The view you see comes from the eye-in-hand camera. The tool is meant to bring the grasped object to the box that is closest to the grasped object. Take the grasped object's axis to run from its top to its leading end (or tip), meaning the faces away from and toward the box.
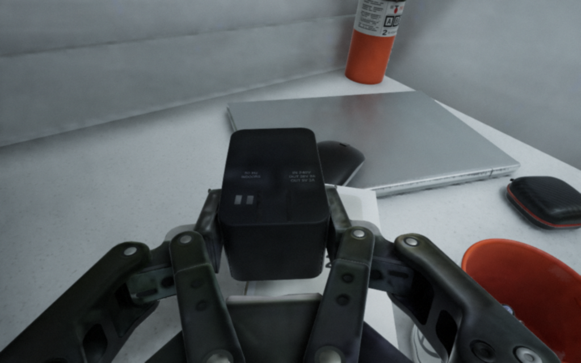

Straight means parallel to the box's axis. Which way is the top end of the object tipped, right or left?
It's tipped left.
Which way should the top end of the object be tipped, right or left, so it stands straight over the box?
It should be tipped right.
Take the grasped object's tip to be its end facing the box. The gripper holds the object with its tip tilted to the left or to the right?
The tip is tilted to the right.
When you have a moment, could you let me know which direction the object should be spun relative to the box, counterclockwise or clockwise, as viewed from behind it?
Clockwise
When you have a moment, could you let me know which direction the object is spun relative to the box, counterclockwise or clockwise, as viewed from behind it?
Counterclockwise
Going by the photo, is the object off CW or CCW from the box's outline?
It's off 9° CCW.
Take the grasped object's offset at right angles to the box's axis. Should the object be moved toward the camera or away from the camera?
away from the camera
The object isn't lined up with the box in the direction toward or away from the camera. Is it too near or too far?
Too near
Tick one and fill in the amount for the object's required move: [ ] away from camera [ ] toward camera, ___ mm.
Away from camera, 11.4 mm
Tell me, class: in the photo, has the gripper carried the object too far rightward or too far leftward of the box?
It has carried it too far leftward.
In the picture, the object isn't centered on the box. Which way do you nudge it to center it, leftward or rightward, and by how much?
Rightward, 29.2 mm
